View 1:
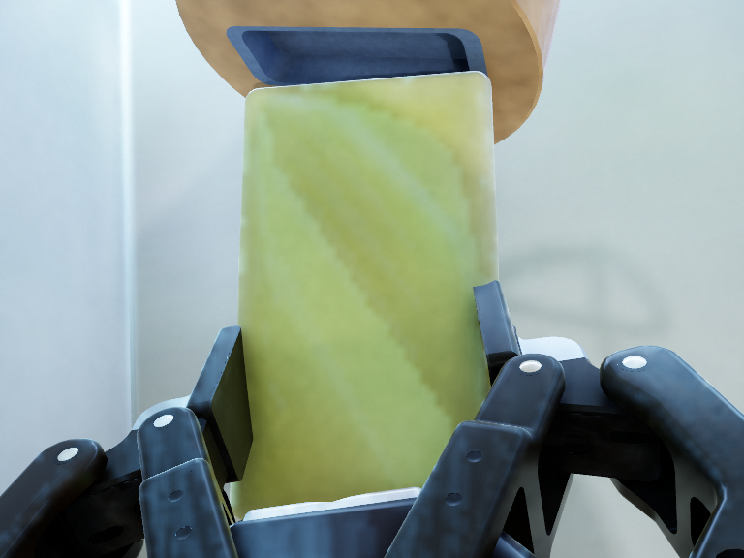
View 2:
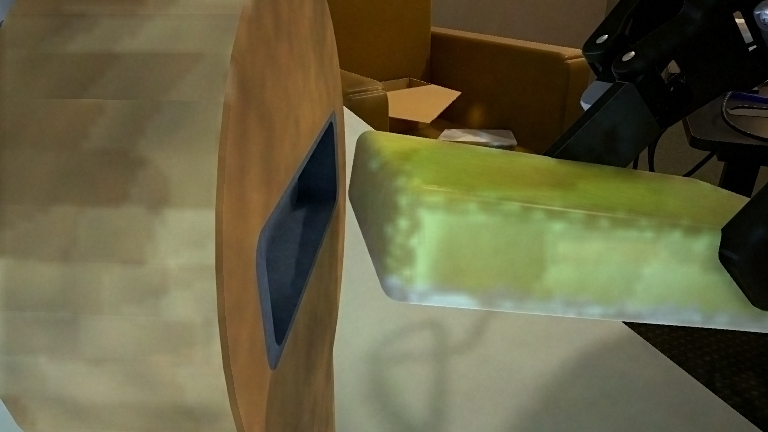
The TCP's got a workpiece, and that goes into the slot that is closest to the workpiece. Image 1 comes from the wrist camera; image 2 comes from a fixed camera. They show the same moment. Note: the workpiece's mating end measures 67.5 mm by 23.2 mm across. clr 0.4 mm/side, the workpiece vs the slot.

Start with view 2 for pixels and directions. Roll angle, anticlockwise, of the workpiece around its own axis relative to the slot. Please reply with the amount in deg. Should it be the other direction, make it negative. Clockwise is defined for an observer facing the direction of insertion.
-9
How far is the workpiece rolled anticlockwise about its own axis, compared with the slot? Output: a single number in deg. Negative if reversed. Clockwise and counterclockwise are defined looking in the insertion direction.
-9
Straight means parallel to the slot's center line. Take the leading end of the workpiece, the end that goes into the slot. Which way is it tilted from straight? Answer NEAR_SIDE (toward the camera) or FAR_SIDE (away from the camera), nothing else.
NEAR_SIDE
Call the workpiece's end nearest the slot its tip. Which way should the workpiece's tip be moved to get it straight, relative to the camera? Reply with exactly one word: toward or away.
away
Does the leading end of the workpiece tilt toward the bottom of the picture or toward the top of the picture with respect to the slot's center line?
up
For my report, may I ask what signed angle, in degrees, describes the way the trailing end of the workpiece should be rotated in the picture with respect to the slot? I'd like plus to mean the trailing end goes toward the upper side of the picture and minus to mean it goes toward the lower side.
+5°
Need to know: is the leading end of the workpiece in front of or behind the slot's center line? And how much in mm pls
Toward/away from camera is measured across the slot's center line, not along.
7 mm behind
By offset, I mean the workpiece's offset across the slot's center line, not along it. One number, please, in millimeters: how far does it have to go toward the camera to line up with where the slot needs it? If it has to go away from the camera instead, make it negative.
+7 mm
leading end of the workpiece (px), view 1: [369, 93]
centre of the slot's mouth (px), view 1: [354, 60]
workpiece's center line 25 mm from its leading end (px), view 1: [369, 177]
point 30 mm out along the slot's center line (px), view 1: [325, 147]
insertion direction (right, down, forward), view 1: [0.26, -0.91, 0.31]
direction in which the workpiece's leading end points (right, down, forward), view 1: [0.00, -0.98, 0.20]
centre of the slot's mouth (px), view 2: [310, 212]
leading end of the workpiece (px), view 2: [365, 197]
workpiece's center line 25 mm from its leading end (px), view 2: [465, 209]
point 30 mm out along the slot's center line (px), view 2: [445, 216]
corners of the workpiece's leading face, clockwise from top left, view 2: [356, 130], [400, 193], [380, 300], [345, 199]
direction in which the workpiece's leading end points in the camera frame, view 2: [-0.97, -0.11, -0.21]
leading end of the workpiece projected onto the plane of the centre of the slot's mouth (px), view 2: [317, 196]
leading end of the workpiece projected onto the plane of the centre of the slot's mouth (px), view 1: [379, 60]
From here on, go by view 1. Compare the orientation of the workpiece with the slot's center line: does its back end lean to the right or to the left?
right
